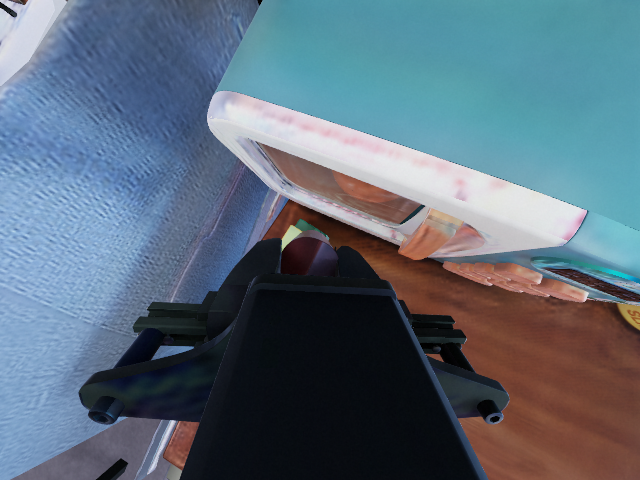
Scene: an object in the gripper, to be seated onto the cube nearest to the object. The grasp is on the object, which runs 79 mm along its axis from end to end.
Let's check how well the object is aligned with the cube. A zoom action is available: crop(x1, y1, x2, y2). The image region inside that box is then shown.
crop(250, 160, 390, 300)
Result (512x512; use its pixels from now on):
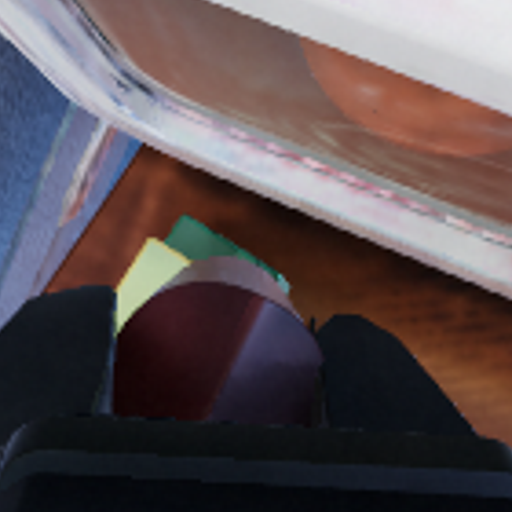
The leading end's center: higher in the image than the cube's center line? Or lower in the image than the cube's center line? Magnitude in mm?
0 mm
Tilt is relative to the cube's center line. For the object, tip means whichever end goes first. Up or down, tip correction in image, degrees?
Down 10°
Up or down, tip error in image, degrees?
Up 10°
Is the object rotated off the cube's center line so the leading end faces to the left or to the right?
left
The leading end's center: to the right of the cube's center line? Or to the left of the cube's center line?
right
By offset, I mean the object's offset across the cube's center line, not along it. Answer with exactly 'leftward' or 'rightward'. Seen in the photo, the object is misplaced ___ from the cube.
rightward
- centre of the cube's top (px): (170, 329)
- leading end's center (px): (222, 324)
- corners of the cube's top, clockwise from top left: (149, 233), (268, 307), (193, 428), (75, 351)
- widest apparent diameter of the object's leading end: 138 px
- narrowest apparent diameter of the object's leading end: 136 px
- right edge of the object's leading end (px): (291, 323)
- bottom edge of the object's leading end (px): (222, 392)
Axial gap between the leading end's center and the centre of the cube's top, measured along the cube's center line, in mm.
Hard to tell when looking along the axis: about 0 to 12 mm. A side view would settle it.
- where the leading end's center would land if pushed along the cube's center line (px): (229, 327)
